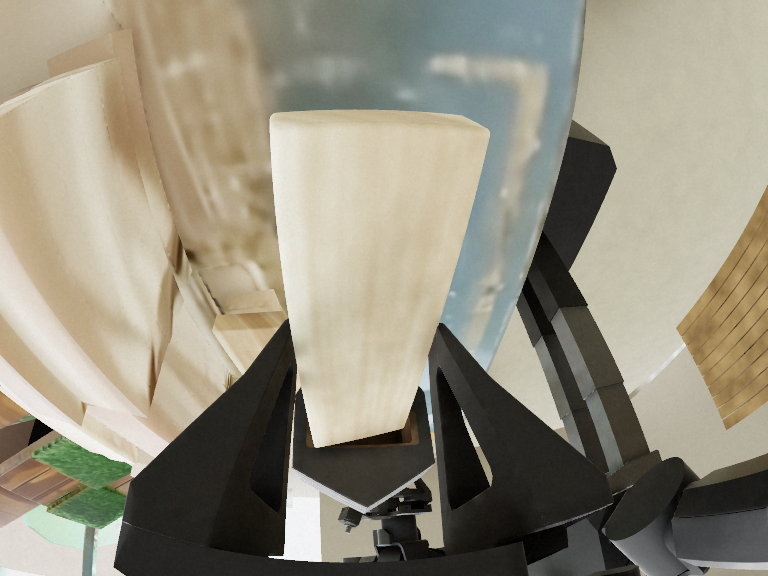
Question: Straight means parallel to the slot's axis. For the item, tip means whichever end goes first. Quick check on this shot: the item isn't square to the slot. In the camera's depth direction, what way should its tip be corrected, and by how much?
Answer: Away from the camera, 4°

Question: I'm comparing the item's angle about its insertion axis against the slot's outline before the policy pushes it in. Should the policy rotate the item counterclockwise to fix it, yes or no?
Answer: No.

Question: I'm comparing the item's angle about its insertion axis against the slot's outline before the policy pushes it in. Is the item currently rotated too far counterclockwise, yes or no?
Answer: Yes.

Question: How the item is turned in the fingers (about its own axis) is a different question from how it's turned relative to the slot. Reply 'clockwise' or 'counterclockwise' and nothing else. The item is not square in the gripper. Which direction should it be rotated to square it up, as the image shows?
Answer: clockwise

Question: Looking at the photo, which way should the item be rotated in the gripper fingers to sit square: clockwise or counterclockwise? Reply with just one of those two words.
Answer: clockwise

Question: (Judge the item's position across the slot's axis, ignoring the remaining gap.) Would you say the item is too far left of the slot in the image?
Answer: Yes
